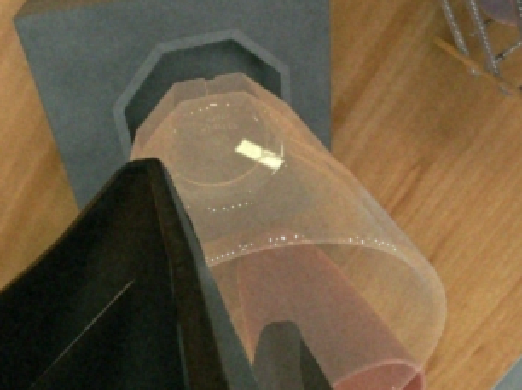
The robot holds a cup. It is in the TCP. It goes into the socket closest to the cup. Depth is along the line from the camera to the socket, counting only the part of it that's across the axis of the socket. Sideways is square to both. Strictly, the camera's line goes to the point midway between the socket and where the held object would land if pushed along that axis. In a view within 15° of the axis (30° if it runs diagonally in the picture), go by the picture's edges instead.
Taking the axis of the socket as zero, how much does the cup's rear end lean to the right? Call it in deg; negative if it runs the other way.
-9
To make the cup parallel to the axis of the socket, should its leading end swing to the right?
No
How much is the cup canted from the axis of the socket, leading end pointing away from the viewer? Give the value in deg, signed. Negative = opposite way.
-1
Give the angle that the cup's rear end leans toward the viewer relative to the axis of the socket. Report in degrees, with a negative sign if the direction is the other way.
-1
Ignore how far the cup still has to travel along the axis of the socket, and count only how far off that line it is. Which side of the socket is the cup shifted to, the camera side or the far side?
The far side, 4.7 mm.
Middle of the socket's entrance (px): [210, 119]
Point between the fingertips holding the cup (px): [248, 259]
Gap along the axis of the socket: 10.8 mm
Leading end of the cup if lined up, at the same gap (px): [216, 131]
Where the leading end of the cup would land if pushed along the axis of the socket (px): [210, 130]
